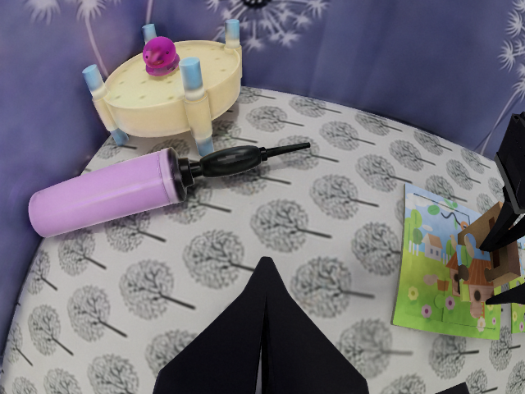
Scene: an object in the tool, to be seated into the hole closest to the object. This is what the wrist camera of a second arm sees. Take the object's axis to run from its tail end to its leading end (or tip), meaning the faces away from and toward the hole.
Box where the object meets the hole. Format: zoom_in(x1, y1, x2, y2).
zoom_in(325, 194, 525, 394)
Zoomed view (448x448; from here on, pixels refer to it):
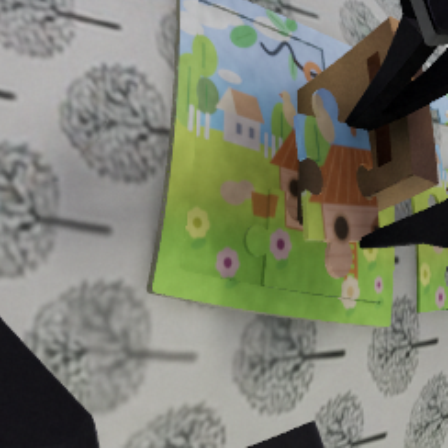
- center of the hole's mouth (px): x=379, y=106
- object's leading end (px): x=373, y=183
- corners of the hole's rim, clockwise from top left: x=366, y=59, x=378, y=50, x=391, y=160, x=377, y=167
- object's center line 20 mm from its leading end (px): x=342, y=179
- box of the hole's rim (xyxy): [366, 50, 391, 167]
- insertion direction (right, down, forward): [0.93, 0.32, -0.18]
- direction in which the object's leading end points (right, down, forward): [0.97, 0.23, -0.07]
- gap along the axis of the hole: 6.3 mm
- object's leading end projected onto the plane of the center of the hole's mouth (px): x=382, y=186
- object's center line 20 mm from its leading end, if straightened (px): x=340, y=171
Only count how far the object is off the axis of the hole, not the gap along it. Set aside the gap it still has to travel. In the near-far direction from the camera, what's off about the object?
It's too near the camera.
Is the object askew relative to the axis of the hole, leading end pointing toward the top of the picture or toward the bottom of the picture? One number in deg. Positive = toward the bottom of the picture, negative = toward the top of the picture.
-5.3
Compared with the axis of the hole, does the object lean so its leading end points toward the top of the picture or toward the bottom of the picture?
up
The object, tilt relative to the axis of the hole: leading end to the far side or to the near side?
far side
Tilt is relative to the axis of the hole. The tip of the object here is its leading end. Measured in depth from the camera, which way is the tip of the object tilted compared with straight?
Away from the camera
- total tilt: 8.4°
